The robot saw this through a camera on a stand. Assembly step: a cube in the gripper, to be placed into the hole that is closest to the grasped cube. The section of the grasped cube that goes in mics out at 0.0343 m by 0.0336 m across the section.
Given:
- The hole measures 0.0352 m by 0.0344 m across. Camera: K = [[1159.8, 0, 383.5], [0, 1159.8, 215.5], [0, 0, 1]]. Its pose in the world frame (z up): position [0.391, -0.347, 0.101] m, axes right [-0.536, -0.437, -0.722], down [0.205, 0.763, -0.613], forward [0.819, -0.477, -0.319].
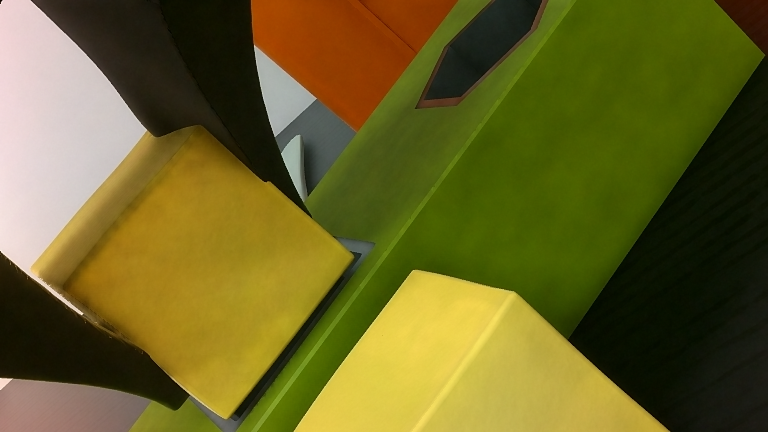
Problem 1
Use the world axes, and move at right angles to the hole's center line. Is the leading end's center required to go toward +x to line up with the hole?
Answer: Yes
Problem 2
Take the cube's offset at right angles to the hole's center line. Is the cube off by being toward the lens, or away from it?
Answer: Toward the lens, 4.2 mm.
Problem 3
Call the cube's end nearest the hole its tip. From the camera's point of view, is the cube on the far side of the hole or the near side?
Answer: The near side
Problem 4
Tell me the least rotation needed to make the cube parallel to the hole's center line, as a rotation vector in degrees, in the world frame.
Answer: [-1, 4, 0]
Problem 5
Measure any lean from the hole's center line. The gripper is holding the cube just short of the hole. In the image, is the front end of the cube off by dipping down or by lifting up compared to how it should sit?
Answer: down
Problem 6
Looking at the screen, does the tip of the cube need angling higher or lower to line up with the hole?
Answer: Higher
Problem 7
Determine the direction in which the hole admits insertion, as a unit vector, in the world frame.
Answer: [0.00, 0.00, -1.00]
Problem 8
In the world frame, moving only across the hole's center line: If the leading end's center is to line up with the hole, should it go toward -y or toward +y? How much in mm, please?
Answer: -y, 2.8 mm
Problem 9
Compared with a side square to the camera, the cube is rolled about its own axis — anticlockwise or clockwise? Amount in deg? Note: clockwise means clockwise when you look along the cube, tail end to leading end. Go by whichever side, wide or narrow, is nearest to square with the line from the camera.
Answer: Anticlockwise, 6°
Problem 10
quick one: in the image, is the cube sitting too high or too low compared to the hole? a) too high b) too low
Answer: b
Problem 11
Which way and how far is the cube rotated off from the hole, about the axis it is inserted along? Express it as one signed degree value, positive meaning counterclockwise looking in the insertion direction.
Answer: +2°
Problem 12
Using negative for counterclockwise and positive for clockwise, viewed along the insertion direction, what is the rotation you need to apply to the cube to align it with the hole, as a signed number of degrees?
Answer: +2°
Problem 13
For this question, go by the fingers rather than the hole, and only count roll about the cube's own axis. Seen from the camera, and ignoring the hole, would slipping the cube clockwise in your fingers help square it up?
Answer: No
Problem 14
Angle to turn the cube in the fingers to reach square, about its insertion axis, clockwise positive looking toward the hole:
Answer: -2°
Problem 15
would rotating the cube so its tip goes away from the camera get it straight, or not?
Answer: no
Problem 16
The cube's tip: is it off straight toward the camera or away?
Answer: Away, by 4°.
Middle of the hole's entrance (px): (272, 323)
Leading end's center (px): (259, 323)
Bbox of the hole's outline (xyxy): [192, 238, 362, 423]
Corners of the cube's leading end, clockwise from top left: (285, 240), (357, 257), (228, 423), (172, 382)
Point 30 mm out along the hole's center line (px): (141, 221)
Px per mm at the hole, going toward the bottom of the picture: 5.6
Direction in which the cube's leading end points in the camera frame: [0.67, 0.64, 0.37]
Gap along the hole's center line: 3.1 mm
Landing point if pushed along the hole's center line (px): (273, 333)
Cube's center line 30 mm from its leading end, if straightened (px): (124, 219)
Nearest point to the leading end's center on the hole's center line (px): (259, 312)
